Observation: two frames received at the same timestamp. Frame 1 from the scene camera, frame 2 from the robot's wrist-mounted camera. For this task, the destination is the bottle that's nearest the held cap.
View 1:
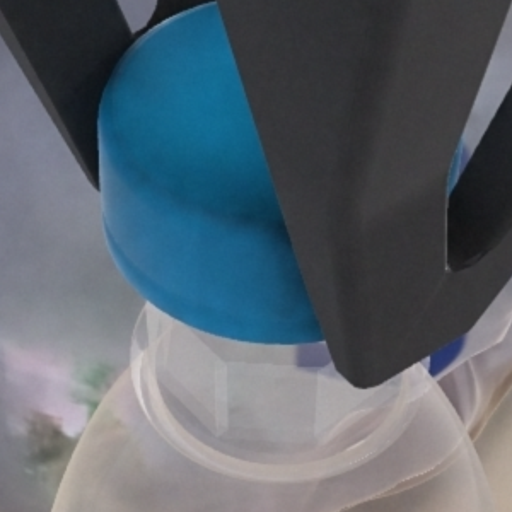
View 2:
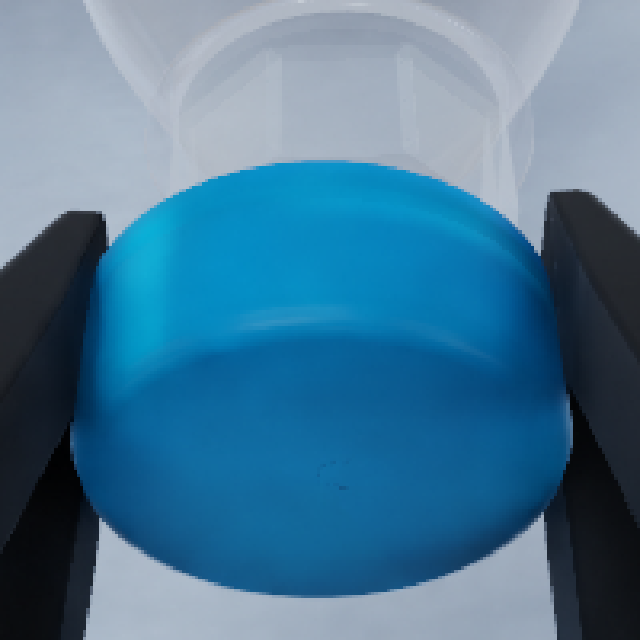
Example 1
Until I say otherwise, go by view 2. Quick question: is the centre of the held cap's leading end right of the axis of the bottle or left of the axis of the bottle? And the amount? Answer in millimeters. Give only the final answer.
left, 1.8 mm
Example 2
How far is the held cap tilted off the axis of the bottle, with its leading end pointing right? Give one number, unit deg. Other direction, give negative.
0
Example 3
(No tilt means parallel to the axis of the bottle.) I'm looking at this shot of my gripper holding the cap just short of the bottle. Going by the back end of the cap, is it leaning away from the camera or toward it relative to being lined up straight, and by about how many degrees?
Toward the camera, 2°
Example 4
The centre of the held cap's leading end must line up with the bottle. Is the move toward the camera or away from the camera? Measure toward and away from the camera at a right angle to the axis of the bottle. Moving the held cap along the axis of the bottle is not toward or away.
away
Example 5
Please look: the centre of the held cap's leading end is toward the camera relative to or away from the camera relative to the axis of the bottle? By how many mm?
toward, 0.6 mm
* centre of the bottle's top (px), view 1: (281,272)
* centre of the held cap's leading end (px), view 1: (275,214)
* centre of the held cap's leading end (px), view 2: (319,323)
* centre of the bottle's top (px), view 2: (343,263)
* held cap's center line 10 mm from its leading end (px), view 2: (321,432)
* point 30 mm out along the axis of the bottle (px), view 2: (353,612)
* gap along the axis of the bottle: 6.4 mm
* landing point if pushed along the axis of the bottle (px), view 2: (319,258)
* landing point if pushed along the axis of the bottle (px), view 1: (274,259)
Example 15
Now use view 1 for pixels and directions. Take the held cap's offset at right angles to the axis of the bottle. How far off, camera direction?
1.7 mm too far from the camera.
